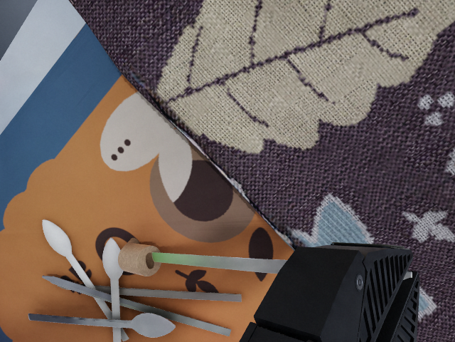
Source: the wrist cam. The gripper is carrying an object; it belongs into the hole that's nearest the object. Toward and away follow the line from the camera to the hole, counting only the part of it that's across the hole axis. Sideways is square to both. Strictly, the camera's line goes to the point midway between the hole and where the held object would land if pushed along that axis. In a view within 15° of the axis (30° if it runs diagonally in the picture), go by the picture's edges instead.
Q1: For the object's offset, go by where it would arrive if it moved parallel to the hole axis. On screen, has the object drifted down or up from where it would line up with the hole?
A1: Up
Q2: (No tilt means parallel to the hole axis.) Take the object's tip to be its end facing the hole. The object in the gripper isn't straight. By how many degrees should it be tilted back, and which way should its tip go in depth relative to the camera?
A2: 2°, tip toward the camera
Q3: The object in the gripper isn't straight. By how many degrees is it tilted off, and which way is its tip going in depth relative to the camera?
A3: 2°, tip away from the camera
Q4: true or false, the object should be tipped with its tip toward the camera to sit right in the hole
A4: true
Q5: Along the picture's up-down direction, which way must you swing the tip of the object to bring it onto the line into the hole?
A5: Upward
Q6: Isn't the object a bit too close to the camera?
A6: Yes
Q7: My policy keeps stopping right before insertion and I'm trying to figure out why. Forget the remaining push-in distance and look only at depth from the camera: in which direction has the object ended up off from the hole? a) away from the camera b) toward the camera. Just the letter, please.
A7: b
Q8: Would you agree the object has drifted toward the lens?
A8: Yes
